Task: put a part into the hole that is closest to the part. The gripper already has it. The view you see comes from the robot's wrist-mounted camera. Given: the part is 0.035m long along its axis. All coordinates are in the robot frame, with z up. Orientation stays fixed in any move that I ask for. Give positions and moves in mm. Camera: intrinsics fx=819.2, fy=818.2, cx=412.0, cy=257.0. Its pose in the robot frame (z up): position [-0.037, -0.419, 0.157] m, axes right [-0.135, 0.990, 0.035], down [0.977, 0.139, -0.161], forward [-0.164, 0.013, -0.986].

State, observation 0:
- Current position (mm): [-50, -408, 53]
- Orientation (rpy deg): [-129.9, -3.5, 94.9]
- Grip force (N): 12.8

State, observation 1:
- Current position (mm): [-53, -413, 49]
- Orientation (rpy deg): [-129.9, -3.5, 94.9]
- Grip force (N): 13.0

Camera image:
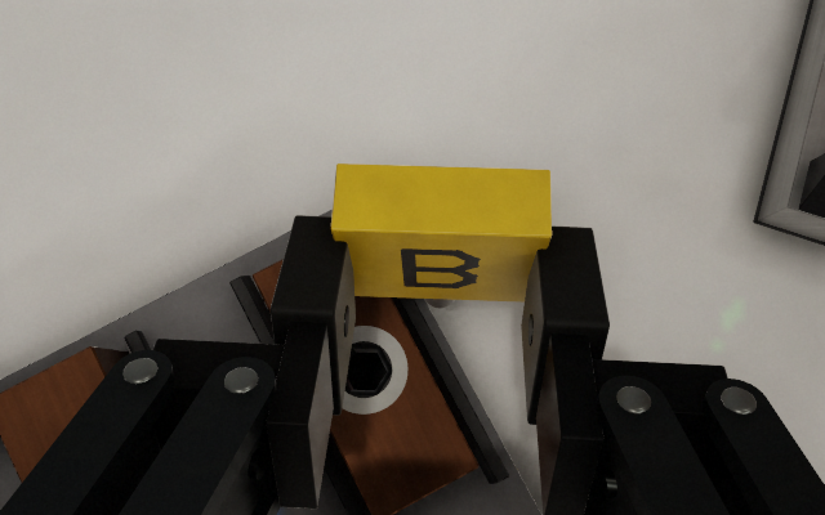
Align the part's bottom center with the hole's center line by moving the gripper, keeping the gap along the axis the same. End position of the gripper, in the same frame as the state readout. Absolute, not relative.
[-40, -423, 49]
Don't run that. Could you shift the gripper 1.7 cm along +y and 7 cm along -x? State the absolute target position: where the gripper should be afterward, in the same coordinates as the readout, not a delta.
[-123, -396, 49]
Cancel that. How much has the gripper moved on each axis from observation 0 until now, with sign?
[-3, -5, -4]
